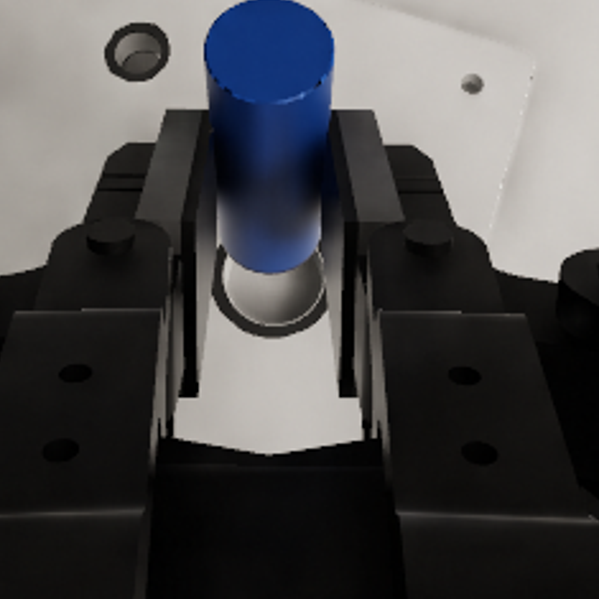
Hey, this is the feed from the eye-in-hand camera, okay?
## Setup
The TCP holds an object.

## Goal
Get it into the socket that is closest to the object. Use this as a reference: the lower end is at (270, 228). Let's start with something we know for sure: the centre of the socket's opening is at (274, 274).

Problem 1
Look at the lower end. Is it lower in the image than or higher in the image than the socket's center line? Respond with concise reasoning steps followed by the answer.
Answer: Lower end at (270, 228), socket at (274, 274)
Gap along the axis ≈ 20.8 mm
Pushed straight in, it lands at (271, 261)
Its miss has a component of 12.8 px up in the image
Scale that way ≈ 5.76 px/mm
Offset = 12.8 / 5.76 = 2.2 mm
=> Higher
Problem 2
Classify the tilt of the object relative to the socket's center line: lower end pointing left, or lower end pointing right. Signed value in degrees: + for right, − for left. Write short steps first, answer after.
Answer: Lower end at (270, 228)
30 mm back along its center line: (269, 128)
If it were straight, that would be at (266, 164)
The difference has a component of 2.9 px right
At about 7.48 px/mm, that's 2.9 / 7.48 = 0.4 mm
Its tail end leans asin(0.4 / 30) = 1° that way, so its lower end points left
=> -1
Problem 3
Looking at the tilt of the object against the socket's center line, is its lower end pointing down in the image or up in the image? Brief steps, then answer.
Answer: Lower end at (270, 228)
30 mm back along its center line: (269, 128)
If it were straight, that would be at (266, 164)
The difference has a component of 36.9 px up in the image
At about 7.06 px/mm, that's 36.9 / 7.06 = 5.2 mm
Its tail end leans asin(5.2 / 30) = 10° that way, so its lower end points down in the image
=> Down
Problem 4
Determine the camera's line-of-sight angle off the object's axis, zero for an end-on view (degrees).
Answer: 26 deg
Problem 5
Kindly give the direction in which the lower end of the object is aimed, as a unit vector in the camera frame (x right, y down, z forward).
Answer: [0.00, 0.58, 0.81]
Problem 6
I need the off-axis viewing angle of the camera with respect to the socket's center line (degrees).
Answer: 14 deg
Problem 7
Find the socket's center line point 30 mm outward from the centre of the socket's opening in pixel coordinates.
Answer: (271, 225)
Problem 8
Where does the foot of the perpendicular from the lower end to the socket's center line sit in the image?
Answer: (272, 242)
